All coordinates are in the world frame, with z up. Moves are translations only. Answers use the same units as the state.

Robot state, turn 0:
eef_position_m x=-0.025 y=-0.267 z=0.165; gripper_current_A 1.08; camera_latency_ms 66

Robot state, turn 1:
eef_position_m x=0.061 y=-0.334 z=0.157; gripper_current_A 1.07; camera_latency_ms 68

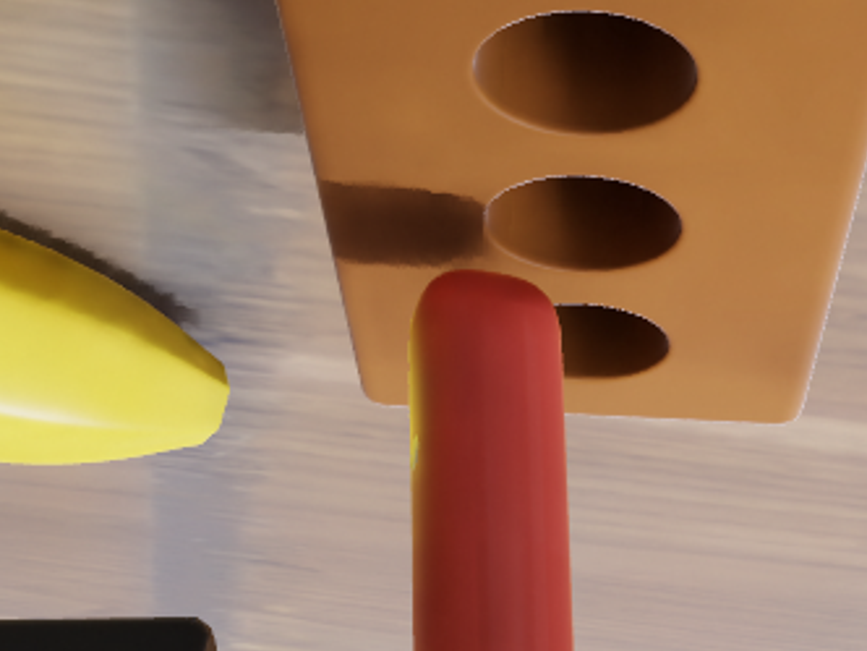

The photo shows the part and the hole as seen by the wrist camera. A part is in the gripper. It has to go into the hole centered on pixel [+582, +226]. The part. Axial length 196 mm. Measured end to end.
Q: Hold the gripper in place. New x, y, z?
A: x=0.061 y=-0.334 z=0.157
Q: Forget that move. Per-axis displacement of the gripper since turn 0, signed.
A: x=0.086 y=-0.067 z=-0.008
